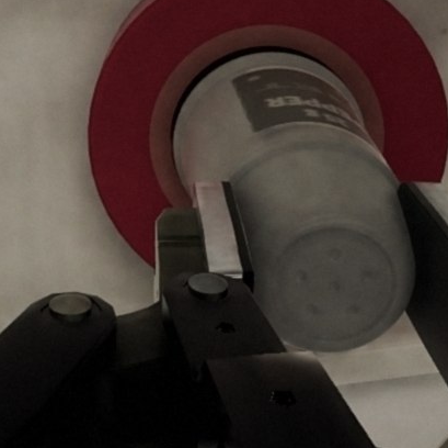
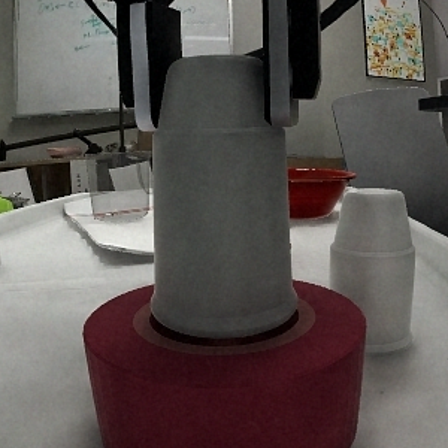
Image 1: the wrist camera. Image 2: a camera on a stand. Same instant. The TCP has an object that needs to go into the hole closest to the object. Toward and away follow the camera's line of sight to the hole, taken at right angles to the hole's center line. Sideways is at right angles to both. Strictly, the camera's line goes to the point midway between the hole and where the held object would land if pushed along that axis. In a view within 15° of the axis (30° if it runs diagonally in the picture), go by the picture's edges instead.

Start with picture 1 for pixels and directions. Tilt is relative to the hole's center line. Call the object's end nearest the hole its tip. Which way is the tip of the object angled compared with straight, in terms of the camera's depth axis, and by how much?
Toward the camera, 4°
